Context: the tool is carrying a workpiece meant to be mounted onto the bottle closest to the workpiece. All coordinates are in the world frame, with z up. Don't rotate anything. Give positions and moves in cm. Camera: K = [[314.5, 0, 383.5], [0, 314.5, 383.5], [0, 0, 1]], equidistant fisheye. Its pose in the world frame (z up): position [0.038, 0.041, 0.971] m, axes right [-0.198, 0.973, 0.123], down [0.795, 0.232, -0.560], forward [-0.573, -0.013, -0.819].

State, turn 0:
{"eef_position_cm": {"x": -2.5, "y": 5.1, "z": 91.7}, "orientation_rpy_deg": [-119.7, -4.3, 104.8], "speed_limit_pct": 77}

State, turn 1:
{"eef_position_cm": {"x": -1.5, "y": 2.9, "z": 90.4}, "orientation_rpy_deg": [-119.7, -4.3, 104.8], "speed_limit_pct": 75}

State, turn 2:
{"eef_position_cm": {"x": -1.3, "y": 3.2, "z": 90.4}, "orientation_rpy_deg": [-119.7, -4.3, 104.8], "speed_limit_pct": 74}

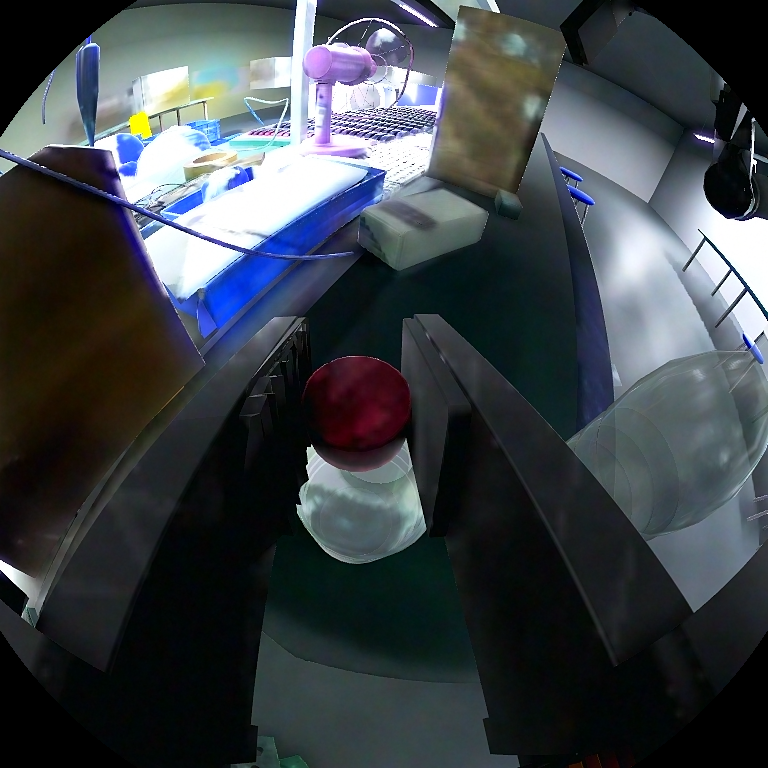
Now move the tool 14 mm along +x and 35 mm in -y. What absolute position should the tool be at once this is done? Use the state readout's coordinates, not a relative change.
{"x": 0.1, "y": -0.3, "z": 90.4}
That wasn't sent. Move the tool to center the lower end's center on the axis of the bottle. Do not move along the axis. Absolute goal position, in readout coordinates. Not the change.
{"x": -1.2, "y": 3.8, "z": 90.4}
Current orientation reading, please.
[-119.7, -4.3, 104.8]
